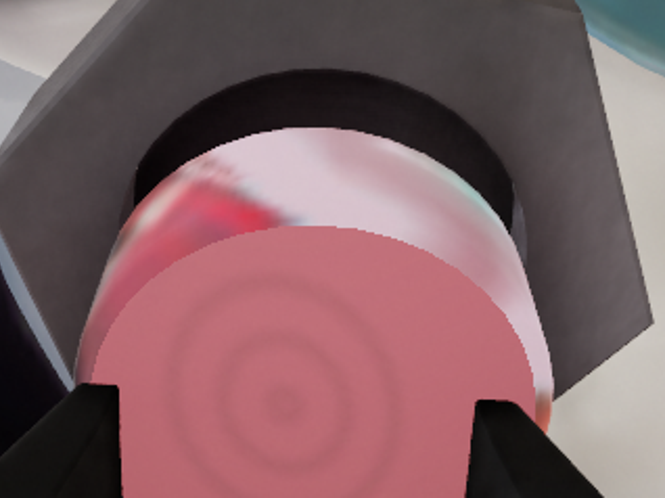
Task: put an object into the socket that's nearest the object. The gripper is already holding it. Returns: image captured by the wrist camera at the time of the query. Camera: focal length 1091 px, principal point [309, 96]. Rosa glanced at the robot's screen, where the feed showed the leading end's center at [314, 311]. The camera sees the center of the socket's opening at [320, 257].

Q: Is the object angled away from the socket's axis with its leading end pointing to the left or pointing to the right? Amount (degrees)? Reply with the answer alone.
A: Left, 0.9°
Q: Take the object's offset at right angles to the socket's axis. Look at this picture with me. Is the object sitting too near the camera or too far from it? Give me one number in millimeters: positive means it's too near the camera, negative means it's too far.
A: -2.4 mm
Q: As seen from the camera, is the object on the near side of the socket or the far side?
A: far
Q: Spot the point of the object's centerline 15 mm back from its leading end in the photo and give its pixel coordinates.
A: [312, 398]
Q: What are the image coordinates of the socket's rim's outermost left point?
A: [117, 248]
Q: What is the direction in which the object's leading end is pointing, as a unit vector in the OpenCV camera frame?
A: [0.02, -0.40, 0.92]
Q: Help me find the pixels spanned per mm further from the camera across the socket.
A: 7.3
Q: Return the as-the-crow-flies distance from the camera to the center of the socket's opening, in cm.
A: 12.9 cm
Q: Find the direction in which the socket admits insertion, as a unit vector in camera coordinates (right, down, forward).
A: [0.03, -0.40, 0.91]
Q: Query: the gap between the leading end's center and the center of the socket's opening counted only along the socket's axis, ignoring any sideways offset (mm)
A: 7.3 mm
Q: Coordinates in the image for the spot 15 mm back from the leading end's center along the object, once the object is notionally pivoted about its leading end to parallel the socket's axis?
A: [310, 399]
